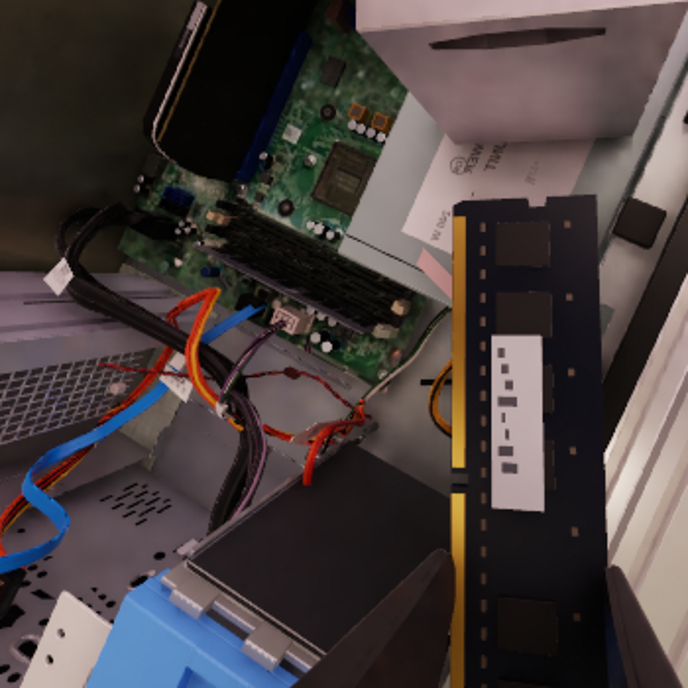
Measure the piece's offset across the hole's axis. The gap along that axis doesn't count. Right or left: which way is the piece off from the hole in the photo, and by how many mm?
Right, 2 mm

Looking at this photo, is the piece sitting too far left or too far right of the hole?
It's sitting too far right.

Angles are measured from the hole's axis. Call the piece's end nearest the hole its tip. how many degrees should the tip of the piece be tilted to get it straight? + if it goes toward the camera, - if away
+3°

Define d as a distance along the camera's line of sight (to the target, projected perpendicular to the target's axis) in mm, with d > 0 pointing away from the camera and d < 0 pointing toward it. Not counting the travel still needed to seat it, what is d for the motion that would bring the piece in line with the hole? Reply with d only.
-15

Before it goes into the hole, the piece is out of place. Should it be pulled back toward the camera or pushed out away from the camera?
Pulled back

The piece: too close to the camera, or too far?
Too far
